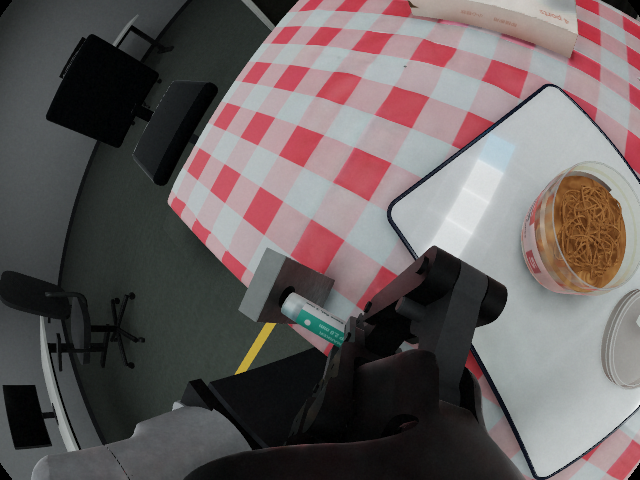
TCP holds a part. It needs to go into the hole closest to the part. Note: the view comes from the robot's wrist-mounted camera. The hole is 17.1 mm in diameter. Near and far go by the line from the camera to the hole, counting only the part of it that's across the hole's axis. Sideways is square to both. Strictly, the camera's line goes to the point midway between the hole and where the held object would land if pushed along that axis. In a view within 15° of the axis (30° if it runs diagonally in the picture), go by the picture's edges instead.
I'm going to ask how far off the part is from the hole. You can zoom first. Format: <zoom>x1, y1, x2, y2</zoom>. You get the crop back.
<zoom>220, 230, 360, 370</zoom>
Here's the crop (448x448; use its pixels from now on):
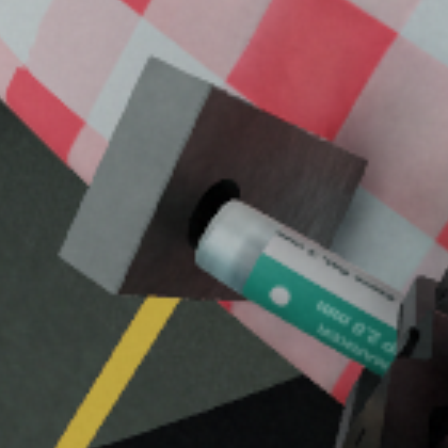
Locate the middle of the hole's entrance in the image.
(214, 215)
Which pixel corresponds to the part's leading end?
(212, 229)
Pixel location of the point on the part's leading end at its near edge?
(205, 226)
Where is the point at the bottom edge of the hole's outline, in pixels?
(194, 250)
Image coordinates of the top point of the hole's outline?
(234, 180)
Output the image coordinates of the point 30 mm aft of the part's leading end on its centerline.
(343, 306)
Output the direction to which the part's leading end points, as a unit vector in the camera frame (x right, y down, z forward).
[-0.86, -0.46, 0.21]
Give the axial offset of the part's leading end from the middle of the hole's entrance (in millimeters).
6 mm
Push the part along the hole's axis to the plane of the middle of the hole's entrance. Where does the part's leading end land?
(191, 218)
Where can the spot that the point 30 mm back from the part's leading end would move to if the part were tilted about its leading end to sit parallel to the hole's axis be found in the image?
(337, 298)
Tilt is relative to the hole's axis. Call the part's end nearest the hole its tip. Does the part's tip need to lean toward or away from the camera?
It needs to lean away from the camera.
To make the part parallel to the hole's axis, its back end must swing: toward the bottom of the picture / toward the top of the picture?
up
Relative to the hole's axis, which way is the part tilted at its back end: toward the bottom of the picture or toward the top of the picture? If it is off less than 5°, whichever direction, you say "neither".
neither
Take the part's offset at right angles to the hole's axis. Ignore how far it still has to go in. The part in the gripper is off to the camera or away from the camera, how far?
To the camera, 8 mm.
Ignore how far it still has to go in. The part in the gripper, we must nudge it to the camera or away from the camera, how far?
Away from the camera, 8 mm.
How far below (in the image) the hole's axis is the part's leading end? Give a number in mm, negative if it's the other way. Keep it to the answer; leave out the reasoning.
3
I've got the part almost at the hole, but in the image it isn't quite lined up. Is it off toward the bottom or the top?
bottom
